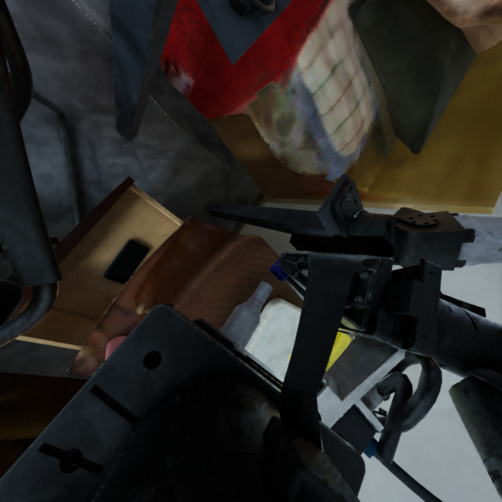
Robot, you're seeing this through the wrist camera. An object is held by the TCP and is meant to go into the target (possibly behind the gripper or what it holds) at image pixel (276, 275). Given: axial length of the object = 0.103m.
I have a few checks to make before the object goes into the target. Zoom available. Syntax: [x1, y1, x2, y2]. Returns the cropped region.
[220, 270, 320, 370]
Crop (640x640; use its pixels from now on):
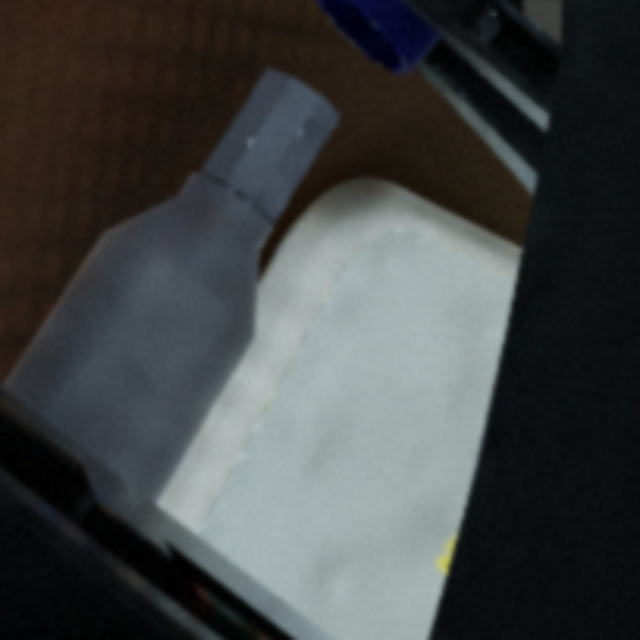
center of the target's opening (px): (361, 31)
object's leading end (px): (302, 95)
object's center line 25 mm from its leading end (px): (212, 238)
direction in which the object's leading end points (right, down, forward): [0.55, -0.76, 0.33]
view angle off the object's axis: 76.4°
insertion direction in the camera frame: [0.70, -0.68, 0.25]
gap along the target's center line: 10.9 mm
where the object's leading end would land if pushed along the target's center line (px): (349, 43)
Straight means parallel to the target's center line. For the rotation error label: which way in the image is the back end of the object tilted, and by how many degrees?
Right, 10.4°
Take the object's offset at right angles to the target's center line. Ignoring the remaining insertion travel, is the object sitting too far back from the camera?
Yes.
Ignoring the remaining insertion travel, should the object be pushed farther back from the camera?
No.
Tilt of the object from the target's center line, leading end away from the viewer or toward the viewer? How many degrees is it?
away, 3.6°
